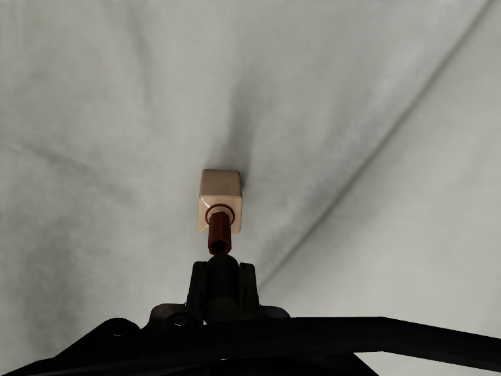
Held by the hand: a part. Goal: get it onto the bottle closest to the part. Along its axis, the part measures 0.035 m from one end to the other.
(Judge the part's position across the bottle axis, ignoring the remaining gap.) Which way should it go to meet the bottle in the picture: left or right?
Left
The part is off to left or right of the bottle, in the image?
Right
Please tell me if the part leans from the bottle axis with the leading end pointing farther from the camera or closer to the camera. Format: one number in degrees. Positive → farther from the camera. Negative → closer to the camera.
+6
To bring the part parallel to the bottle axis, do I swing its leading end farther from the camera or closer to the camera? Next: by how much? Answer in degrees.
Closer, 6 degrees
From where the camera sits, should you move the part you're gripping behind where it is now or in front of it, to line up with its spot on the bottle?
In front
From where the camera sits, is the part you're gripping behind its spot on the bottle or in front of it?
Behind
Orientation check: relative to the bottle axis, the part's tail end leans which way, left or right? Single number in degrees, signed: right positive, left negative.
0
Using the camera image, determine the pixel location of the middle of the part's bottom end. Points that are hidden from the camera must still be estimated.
(222, 268)
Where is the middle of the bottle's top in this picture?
(219, 247)
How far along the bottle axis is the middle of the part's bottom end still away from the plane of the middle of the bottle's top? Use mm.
11.4 mm
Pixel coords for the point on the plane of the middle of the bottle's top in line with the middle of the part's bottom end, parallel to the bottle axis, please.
(222, 254)
